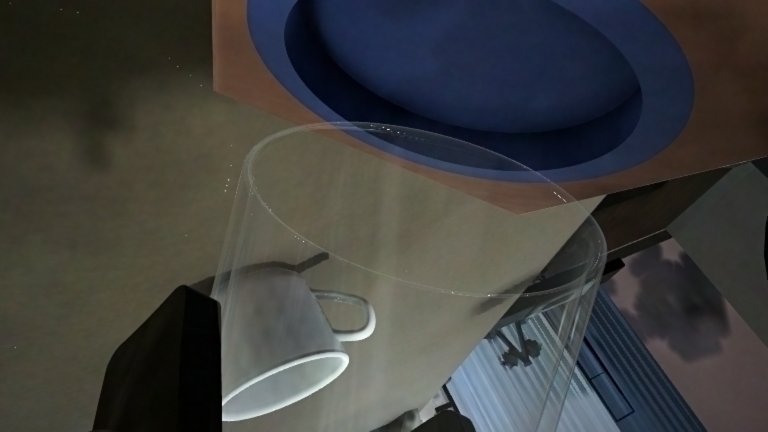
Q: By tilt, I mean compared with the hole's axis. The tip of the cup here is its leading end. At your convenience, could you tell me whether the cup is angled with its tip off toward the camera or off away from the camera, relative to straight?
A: Away
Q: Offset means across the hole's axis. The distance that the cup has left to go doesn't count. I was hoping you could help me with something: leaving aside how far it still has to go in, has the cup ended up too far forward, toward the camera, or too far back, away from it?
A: back
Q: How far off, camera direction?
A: 3.4 mm too far from the camera.
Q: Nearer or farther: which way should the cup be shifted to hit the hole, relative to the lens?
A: Nearer
